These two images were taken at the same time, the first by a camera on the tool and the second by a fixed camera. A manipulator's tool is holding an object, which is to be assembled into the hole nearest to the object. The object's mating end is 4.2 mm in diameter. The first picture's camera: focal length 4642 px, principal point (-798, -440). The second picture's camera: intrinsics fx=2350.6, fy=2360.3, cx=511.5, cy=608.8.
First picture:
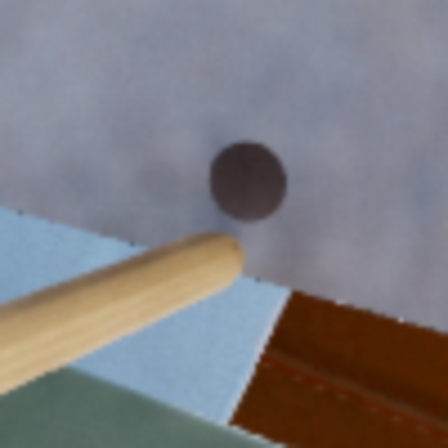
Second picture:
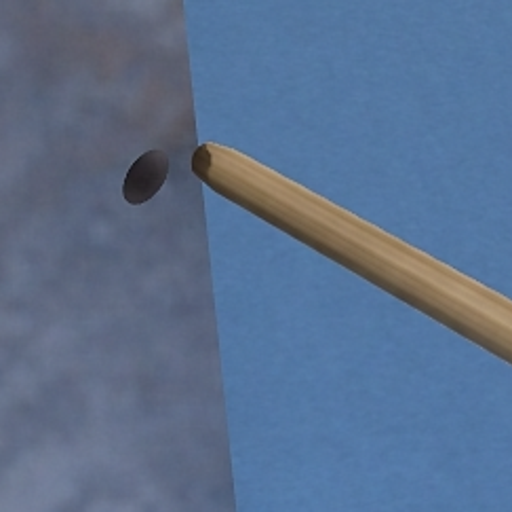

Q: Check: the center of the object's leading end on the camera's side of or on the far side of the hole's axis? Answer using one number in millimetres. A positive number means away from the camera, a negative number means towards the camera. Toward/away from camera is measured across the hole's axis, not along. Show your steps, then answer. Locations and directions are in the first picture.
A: The first picture: leading end at (224, 255), hole at (247, 181)
The second picture: leading end at (198, 155), hole at (146, 177)
Let g be the gap along the axis, d the offset away from the first picture's camera, and s the offset downward in the first picture
s ≈ 4.4 mm
In the first picture it looks 2.0 mm out along the axis: 0.32 g + 0.95 d - 0.02 s = 2.0
In the second picture it looks 2.5 mm out along the axis: 0.82 g + 0.56 d + 0.11 s = 2.5
Solving: g = 1.2 mm, d = 1.8 mm
So: 1.8

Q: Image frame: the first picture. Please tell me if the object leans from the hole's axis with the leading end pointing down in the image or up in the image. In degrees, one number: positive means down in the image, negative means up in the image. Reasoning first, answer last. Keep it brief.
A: Leading end at (224, 255)
30 mm back along its center line: (62, 322)
If it were straight, that would be at (55, 278)
The difference has a component of 44.1 px down in the image
At about 17.52 px/mm, that's 44.1 / 17.52 = 2.5 mm
Its back end leans asin(2.5 / 30) = 5° that way, so its leading end points up in the image
So: -5

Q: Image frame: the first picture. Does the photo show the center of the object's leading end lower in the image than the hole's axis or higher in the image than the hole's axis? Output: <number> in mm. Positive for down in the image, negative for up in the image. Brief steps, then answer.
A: Leading end at (224, 255), hole at (247, 181)
Gap along the axis ≈ 1.2 mm
Pushed straight in, it lands at (230, 254)
Its miss has a component of 69.9 px down in the image
Scale that way ≈ 15.9 px/mm
Offset = 69.9 / 15.9 = 4.4 mm
So: 4.4
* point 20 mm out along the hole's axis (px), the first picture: (140, 192)
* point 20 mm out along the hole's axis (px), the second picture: (319, 300)
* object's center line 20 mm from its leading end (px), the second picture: (385, 261)
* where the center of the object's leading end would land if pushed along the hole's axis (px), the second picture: (188, 148)

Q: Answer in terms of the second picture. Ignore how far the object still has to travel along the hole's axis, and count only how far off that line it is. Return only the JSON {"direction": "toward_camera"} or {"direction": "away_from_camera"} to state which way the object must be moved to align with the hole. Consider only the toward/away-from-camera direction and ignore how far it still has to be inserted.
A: {"direction": "toward_camera"}

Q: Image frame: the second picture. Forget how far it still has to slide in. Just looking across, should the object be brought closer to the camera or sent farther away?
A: closer
